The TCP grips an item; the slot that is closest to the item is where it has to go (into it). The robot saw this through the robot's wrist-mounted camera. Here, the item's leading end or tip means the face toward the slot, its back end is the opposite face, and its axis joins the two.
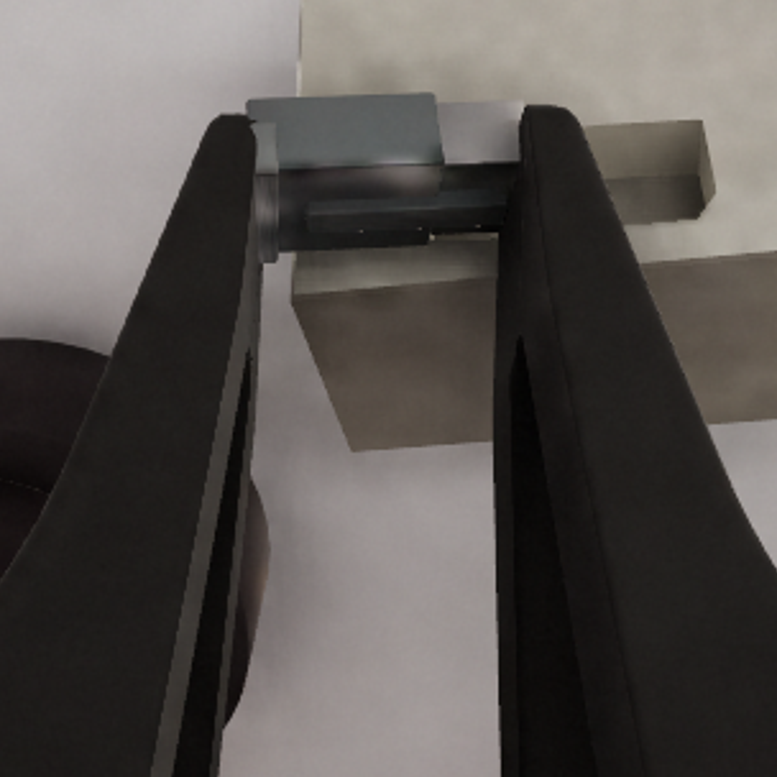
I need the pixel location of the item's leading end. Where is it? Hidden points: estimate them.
[379, 221]
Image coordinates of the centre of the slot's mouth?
[565, 178]
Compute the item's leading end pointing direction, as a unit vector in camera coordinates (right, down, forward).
[-0.06, 0.53, 0.85]
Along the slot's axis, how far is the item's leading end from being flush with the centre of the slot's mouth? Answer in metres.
0.0035 m
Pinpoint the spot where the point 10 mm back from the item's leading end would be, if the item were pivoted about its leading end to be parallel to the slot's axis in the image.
[357, 140]
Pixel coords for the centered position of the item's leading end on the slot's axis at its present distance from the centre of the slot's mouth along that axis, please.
[563, 151]
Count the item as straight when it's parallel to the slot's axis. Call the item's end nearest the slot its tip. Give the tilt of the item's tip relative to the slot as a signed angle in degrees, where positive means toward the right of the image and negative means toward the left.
-12.2°
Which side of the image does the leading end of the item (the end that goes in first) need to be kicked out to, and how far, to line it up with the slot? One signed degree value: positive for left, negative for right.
-12.2°
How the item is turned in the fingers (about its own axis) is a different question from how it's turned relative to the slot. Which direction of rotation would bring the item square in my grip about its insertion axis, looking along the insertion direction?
Clockwise
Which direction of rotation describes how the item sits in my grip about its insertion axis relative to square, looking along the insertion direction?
Counterclockwise
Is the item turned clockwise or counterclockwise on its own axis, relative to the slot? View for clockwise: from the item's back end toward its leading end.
counterclockwise
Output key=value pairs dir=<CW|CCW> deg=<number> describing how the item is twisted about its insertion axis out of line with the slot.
dir=CCW deg=4.3
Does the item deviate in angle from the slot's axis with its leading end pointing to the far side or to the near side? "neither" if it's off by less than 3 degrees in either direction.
far side
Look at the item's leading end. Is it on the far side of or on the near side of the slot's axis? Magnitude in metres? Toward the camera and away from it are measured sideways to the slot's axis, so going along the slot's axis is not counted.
0.0035 m to the near side
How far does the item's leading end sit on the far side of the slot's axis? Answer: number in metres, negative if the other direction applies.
-0.0035
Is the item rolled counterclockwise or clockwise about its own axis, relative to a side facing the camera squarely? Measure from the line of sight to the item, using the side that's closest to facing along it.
counterclockwise
